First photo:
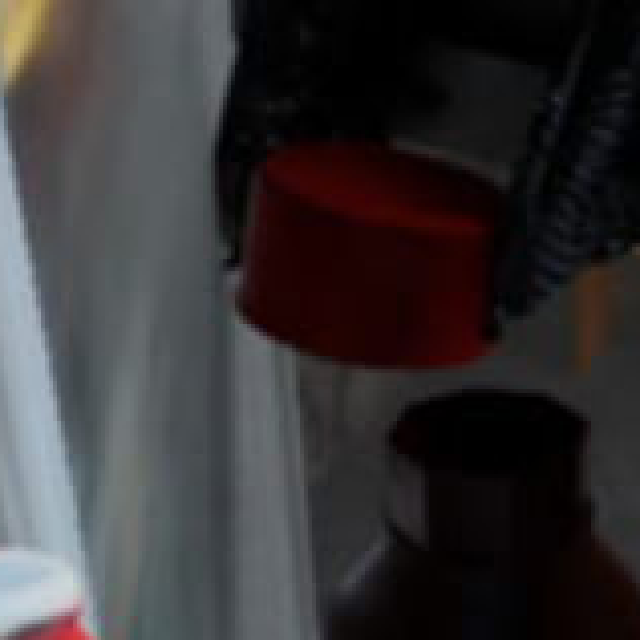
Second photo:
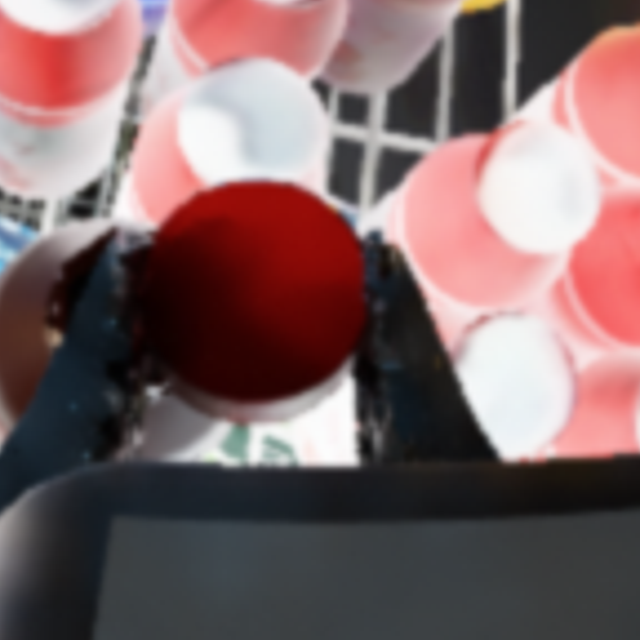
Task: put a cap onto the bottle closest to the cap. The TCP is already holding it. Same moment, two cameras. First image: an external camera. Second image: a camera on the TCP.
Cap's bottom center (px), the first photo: (370, 309)
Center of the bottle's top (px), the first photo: (490, 430)
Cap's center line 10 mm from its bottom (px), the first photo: (382, 230)
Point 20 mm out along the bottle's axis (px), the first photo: (488, 273)
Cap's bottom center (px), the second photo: (253, 312)
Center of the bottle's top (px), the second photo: (136, 304)
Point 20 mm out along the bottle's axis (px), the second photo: (153, 273)
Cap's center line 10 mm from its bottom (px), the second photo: (254, 297)
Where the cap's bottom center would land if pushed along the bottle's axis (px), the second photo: (235, 330)
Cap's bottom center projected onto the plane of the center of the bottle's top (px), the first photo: (376, 412)
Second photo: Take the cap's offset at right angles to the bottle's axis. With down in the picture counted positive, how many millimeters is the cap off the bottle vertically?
3 mm
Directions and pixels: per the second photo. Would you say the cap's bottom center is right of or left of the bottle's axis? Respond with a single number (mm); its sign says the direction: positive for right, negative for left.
14
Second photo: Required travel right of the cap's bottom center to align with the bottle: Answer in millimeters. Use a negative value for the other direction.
-14
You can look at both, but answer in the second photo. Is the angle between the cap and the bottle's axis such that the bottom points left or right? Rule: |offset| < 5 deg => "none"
Right
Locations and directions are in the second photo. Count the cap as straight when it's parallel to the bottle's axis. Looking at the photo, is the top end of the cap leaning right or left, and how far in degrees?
Left, 11°
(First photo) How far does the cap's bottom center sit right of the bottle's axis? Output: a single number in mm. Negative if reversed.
-13
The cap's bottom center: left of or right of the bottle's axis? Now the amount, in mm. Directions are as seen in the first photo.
13 mm left
